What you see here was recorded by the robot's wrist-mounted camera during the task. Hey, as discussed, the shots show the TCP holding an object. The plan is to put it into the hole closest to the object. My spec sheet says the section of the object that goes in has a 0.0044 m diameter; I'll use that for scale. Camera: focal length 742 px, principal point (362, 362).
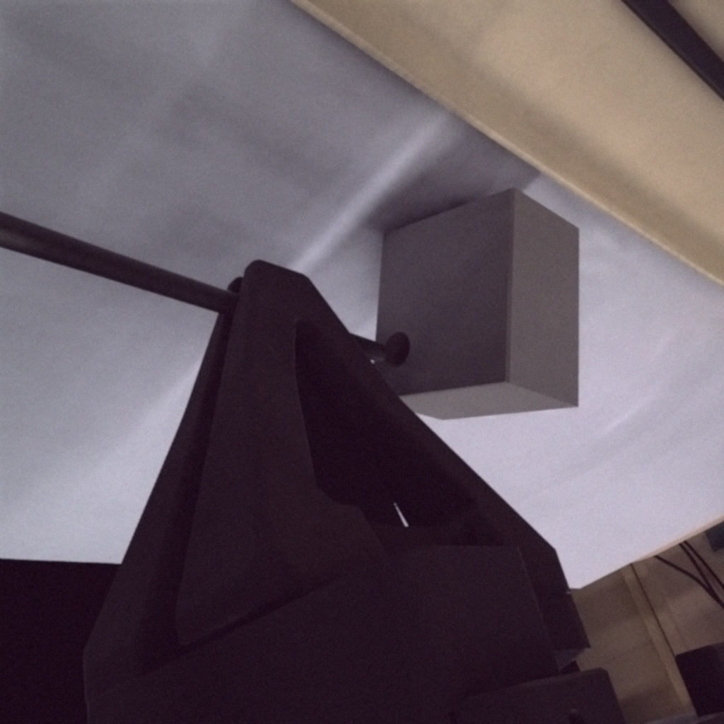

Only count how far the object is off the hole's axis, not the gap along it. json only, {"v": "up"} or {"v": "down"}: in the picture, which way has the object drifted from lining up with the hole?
{"v": "down"}
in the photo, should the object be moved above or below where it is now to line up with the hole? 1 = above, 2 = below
1
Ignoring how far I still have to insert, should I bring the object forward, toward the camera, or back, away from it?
I should bring it forward.
